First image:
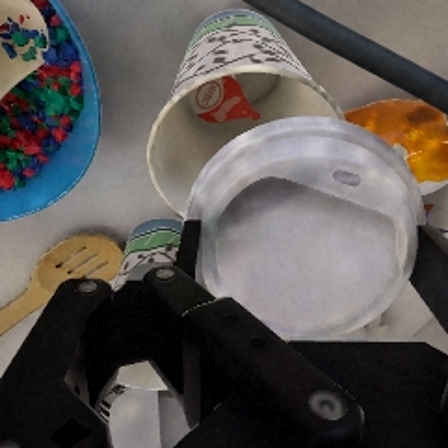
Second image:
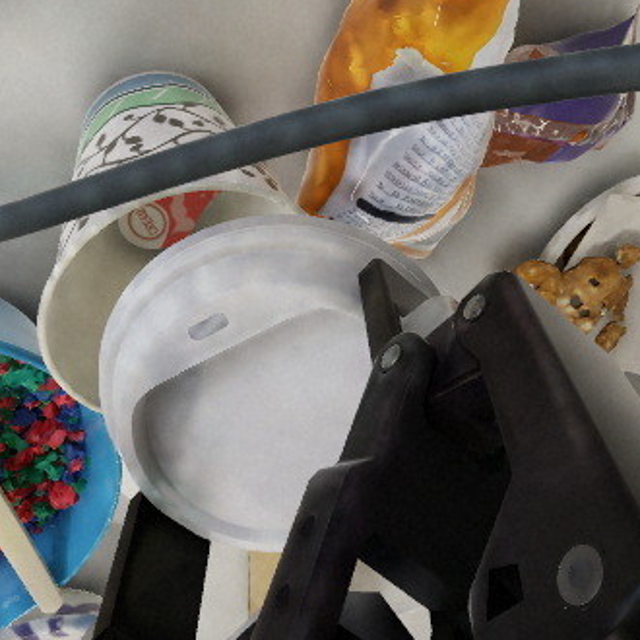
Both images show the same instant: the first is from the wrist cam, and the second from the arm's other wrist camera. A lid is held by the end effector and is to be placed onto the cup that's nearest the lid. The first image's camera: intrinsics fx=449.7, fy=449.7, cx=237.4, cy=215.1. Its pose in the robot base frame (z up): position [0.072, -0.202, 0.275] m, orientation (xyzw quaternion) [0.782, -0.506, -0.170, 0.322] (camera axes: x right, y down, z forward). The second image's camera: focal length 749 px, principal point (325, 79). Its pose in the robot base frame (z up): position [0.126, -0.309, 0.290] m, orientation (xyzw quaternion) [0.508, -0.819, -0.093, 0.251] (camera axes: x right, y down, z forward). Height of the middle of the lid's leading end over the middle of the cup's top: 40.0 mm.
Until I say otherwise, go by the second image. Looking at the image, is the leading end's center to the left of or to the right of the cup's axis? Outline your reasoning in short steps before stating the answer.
Leading end at (281, 377), cup at (196, 312)
Gap along the axis ≈ 40.0 mm
Pushed straight on, it lands at (246, 277)
Its miss has a component of 58.3 px to the right
Scale that way ≈ 3.43 px/mm
Offset = 58.3 / 3.43 = 17.0 mm
Answer: right

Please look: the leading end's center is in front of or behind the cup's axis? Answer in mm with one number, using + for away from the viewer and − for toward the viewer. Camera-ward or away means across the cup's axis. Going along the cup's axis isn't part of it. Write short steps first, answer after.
The second image: leading end at (281, 377), cup at (196, 312)
The first image: leading end at (302, 235), cup at (249, 163)
Let g be the gap along the axis, d the offset away from the second image's camera, and s the offset to the right in the second image
s ≈ 17.0 mm
In the second image it looks 21.7 mm out along the axis: 0.67 g + 0.74 d - 0.04 s = 21.7
In the first image it looks 16.3 mm across the axis (right is positive): -0.71 d + 0.7 s = 16.3
Solving: g = 40.2 mm, d = -6.2 mm
Answer: -6.2

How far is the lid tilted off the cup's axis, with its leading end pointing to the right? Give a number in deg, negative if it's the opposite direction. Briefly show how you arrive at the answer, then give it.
Leading end at (281, 377)
10 mm back along its center line: (281, 406)
If it were straight, that would be at (292, 408)
The difference has a component of 10.6 px to the left
At about 4.22 px/mm, that's 10.6 / 4.22 = 2.5 mm
Its tail end leans asin(2.5 / 10) = 14° that way, so its leading end points to the right
Answer: 14

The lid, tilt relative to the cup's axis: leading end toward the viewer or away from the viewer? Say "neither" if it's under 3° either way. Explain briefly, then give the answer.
If it were straight, the lid would be seen about 49° from end-on
It's seen about 39° from end-on
Its tail end leans 49 - 39 = 10° toward the viewer, so its leading end points away from the viewer
Answer: away
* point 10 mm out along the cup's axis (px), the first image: (251, 177)
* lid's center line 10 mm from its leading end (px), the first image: (304, 247)
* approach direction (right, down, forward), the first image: [-0.06, -0.68, 0.73]
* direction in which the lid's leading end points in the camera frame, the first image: [0.03, -0.42, 0.91]
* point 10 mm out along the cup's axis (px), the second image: (201, 335)
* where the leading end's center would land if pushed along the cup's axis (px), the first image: (287, 172)

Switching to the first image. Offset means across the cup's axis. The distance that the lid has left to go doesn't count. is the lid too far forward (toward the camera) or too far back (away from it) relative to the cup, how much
too far back, 8.9 mm

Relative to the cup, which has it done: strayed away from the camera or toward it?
away
